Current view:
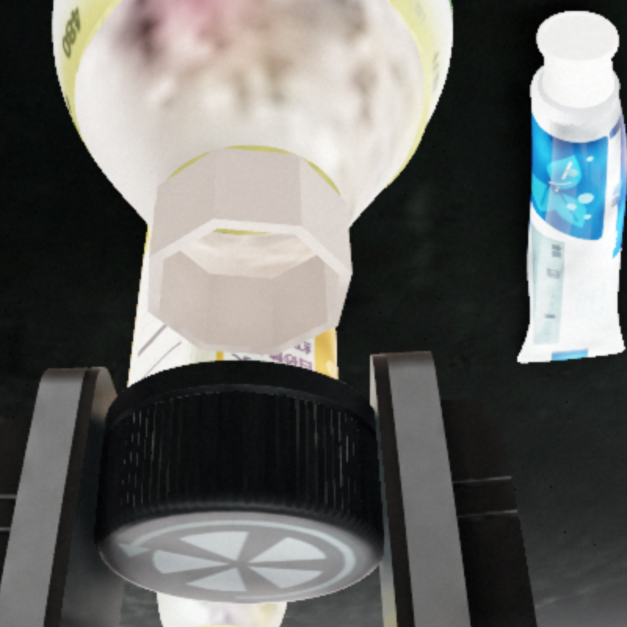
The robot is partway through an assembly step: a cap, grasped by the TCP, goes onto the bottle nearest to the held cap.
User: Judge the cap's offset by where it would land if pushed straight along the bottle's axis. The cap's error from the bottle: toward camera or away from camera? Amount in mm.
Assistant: Away from camera, 6.1 mm.
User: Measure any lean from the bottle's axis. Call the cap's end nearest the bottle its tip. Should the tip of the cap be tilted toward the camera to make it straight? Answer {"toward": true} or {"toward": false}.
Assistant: {"toward": false}
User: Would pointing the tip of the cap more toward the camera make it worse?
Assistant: Yes
